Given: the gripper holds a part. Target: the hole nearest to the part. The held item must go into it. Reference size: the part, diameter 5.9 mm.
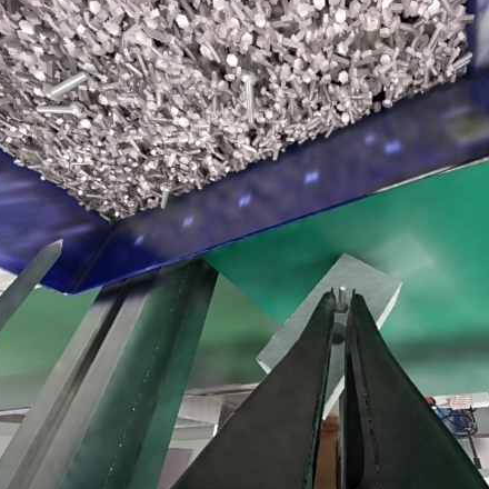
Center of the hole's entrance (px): [335, 333]
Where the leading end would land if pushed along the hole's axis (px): [340, 330]

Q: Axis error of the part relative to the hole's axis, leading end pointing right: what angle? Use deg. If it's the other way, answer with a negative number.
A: -1

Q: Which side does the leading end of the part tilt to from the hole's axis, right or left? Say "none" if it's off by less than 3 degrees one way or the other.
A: none
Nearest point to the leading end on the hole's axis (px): [335, 313]
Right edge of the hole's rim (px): [346, 333]
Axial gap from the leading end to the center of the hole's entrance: 22.0 mm
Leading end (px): [341, 309]
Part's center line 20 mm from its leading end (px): [342, 285]

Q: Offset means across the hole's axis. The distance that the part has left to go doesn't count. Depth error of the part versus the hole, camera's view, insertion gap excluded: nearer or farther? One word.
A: farther

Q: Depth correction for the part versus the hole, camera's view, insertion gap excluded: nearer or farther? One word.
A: nearer
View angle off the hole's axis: 22 degrees
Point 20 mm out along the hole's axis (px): [335, 315]
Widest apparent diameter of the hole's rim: 21 px
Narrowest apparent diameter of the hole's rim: 20 px

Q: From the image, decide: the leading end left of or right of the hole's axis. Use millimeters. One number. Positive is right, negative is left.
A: 2.4

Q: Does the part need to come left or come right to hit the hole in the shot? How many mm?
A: Left, 2.4 mm
